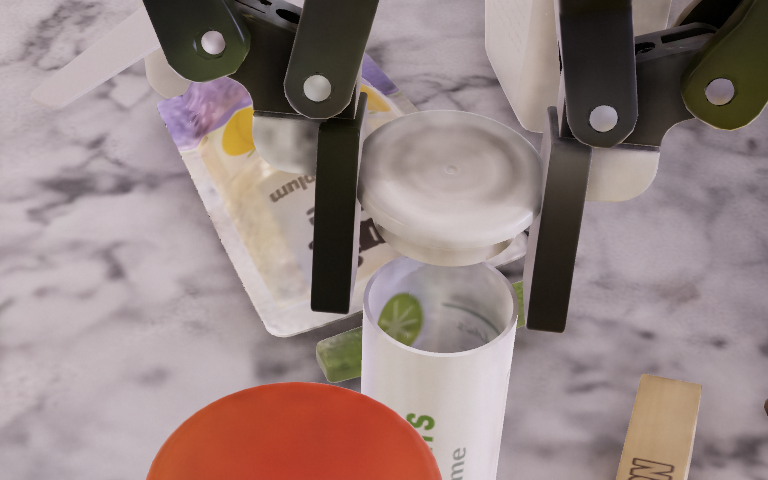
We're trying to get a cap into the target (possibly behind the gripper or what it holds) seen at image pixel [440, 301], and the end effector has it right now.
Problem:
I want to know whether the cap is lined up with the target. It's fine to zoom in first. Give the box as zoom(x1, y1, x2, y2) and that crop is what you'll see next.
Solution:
zoom(330, 110, 640, 420)
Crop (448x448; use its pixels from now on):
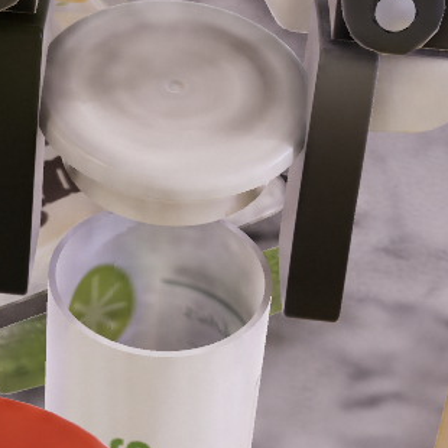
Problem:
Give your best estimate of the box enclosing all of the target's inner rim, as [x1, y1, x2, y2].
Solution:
[56, 208, 264, 350]
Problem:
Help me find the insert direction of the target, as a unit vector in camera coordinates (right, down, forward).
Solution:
[-0.03, 0.76, 0.65]
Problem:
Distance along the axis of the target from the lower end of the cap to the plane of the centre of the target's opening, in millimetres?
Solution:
19 mm
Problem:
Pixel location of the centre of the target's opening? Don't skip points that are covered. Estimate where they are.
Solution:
[160, 276]
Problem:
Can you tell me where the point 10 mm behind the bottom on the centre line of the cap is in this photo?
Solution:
[174, 91]
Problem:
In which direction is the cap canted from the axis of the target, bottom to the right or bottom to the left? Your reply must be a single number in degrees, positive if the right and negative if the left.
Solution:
-2
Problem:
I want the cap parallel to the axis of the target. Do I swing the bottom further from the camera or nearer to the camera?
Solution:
Nearer
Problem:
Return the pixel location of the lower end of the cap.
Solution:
[167, 149]
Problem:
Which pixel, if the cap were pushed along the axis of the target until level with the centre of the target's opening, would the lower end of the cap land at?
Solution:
[159, 259]
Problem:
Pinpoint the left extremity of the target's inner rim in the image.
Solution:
[54, 269]
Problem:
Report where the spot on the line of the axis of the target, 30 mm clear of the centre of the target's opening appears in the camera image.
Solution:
[173, 98]
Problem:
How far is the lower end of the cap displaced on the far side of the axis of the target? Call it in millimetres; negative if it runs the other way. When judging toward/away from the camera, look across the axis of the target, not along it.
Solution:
+3
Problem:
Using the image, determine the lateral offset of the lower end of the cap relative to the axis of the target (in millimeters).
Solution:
3
